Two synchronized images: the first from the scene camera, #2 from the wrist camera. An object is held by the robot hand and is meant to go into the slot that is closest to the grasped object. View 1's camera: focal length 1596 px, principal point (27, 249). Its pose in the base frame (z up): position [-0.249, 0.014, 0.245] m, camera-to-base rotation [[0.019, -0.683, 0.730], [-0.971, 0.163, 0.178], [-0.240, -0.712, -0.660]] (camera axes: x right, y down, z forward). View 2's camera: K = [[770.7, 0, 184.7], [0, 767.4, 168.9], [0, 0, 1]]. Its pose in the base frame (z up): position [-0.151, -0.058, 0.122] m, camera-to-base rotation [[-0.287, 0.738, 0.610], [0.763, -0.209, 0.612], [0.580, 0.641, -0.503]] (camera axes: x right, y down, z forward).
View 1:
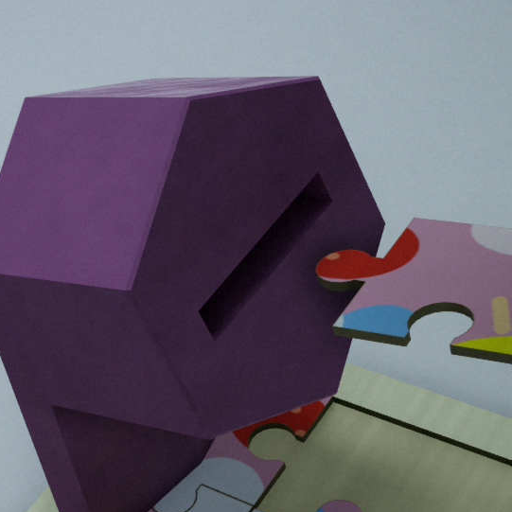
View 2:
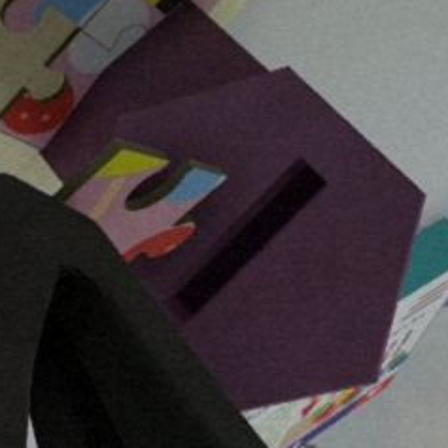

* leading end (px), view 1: (319, 266)
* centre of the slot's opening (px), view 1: (267, 254)
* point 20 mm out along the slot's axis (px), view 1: (372, 264)
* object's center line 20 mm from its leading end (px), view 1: (440, 282)
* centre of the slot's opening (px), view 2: (239, 243)
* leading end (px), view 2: (181, 236)
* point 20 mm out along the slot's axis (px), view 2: (215, 243)
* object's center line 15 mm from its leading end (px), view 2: (134, 233)
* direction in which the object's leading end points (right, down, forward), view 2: [0.45, 0.10, 0.89]
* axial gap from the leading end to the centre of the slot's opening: 3.0 mm
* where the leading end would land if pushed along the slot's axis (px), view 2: (185, 236)
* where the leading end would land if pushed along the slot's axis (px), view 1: (304, 265)

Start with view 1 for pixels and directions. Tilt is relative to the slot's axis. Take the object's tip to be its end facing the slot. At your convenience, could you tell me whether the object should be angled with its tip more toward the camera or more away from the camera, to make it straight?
Away

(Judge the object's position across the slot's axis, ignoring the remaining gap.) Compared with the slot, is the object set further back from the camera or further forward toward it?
Further back

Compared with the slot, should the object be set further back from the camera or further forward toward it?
Further forward

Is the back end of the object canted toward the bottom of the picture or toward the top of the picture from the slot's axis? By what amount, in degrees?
1 degree down

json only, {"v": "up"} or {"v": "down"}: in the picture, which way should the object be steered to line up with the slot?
{"v": "up"}

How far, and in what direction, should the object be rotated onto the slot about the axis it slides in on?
7 degrees counterclockwise

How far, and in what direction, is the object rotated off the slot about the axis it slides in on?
7 degrees clockwise

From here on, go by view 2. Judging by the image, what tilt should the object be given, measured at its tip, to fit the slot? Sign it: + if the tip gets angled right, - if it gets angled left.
-13°
